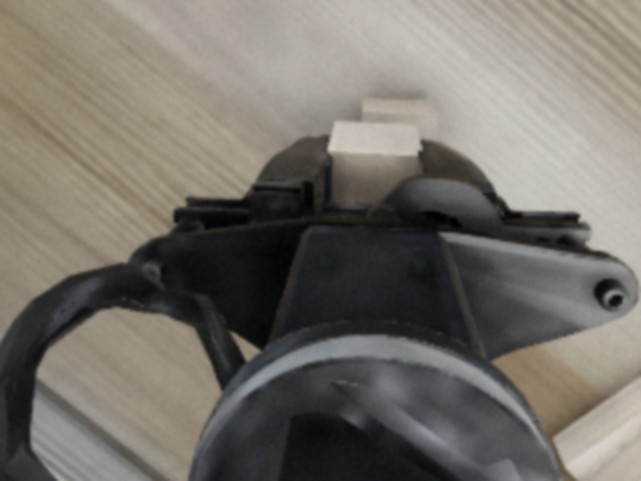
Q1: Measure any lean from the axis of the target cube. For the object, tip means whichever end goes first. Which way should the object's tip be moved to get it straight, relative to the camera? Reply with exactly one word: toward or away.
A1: away

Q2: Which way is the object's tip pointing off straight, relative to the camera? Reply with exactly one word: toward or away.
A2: toward

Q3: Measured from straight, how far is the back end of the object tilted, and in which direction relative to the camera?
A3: 5°, away from the camera

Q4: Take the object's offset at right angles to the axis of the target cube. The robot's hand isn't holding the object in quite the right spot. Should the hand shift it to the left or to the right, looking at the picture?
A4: It should shift it to the right.

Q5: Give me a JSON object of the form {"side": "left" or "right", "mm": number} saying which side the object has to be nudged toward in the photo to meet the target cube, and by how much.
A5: {"side": "right", "mm": 9.6}

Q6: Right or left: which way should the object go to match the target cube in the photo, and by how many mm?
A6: Right, 9.6 mm
